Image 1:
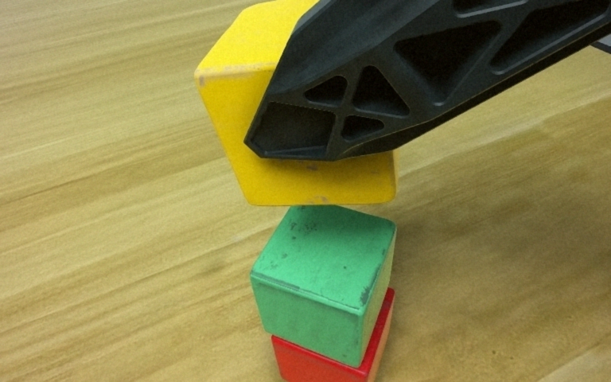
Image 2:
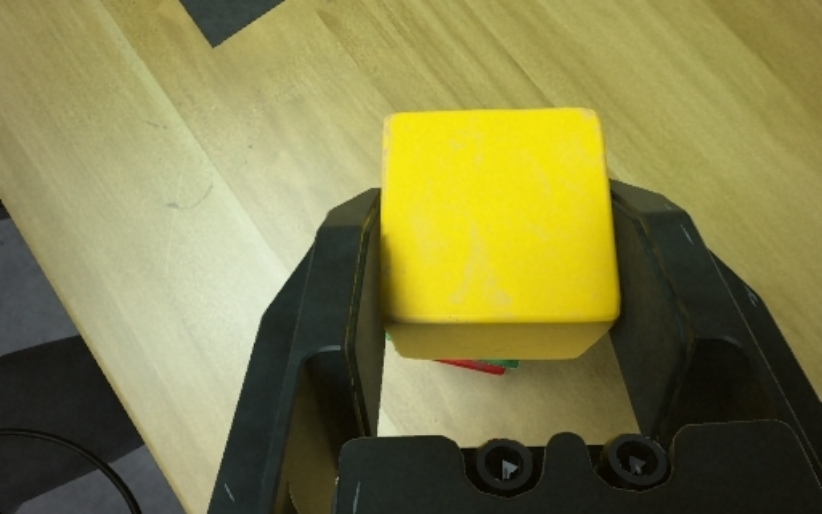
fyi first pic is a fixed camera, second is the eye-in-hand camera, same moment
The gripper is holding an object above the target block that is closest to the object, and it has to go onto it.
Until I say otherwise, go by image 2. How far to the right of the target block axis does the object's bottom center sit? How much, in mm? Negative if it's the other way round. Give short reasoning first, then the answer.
Bottom at x=484, y=274, target block at x=464, y=286
Gap along the axis ≈ 34.6 mm
Pushed straight on, it lands at x=481, y=291
Its miss has a component of 16.7 px to the right
Scale that way ≈ 3.45 px/mm
Offset = 16.7 / 3.45 = 4.8 mm
So: 4.8
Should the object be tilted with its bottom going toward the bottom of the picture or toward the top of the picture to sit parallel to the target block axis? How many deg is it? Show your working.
Bottom at x=484, y=274
30 mm back along its center line: x=492, y=229
If it were straight, that would be at x=489, y=252
The difference has a component of 23.8 px toward the top of the picture
At about 5.23 px/mm, that's 23.8 / 5.23 = 4.6 mm
Its tail end leans asin(4.6 / 30) = 9° that way, so its bottom points toward the bottom of the picture
So: 9° up
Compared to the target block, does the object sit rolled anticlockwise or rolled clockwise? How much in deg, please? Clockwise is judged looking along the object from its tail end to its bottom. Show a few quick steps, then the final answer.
Across its bottom, its midline runs from x=399, y=276 to x=571, y=273
Matched to the target block, that would run from x=401, y=257 to x=570, y=292
So it's rolled about 13° anticlockwise
So: 13° anticlockwise
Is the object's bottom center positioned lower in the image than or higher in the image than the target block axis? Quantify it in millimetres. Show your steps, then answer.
Bottom at x=484, y=274, target block at x=464, y=286
Gap along the axis ≈ 34.6 mm
Pushed straight on, it lands at x=481, y=291
Its miss has a component of 4.9 px toward the bottom of the picture
Scale that way ≈ 3.41 px/mm
Offset = 4.9 / 3.41 = 1.4 mm
So: 1.4 mm lower
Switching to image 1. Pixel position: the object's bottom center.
x=329, y=159
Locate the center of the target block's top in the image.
x=325, y=245
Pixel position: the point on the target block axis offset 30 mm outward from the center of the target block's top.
x=322, y=181
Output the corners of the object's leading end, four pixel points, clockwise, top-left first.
x=280, y=125, x=401, y=116, x=397, y=206, x=246, y=209
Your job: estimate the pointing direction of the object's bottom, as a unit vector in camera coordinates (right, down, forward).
[0.21, 0.73, 0.65]
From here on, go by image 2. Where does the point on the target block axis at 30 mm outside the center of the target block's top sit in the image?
x=463, y=272
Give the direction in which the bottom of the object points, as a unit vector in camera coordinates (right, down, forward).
[0.07, 0.32, 0.95]
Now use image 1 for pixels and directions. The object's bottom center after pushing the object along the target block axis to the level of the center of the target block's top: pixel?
x=331, y=235
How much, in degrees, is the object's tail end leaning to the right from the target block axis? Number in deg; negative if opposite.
-8
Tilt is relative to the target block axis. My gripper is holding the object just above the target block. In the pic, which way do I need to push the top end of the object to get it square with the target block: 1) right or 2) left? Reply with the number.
1
